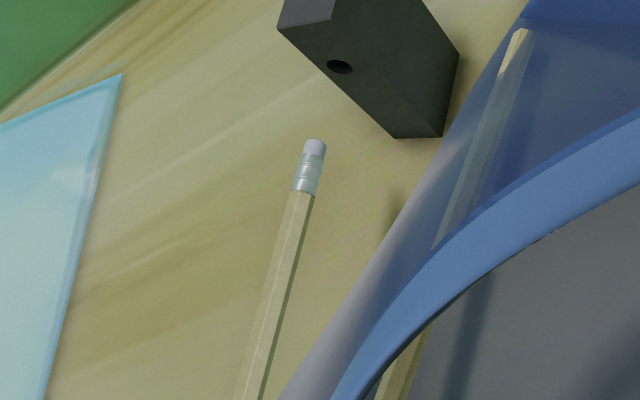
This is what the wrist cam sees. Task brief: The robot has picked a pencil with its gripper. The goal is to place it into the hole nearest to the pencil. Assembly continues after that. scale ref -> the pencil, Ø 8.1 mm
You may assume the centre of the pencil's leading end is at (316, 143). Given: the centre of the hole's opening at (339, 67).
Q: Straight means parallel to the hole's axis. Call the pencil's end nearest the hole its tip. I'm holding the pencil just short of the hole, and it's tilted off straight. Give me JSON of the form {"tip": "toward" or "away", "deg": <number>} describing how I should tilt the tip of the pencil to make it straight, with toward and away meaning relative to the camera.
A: {"tip": "toward", "deg": 4}
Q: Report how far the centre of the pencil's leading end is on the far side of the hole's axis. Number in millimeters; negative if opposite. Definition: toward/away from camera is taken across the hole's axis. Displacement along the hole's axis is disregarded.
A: 5
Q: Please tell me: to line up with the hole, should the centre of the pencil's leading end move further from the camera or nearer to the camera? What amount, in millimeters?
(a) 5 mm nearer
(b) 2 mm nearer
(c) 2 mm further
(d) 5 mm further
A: a
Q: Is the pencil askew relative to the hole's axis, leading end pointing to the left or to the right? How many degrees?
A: 0°
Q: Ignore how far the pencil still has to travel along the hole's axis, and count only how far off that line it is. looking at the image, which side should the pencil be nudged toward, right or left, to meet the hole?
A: right
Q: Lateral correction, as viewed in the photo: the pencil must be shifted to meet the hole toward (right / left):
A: Right
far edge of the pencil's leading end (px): (315, 147)
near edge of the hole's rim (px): (341, 60)
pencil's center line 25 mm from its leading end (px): (296, 216)
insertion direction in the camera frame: [0.25, -0.93, 0.26]
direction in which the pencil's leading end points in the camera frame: [0.24, -0.92, 0.32]
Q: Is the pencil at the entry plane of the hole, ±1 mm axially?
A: no
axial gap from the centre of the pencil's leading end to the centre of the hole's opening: 25 mm
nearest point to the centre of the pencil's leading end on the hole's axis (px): (320, 138)
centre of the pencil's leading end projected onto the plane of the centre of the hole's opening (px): (335, 73)
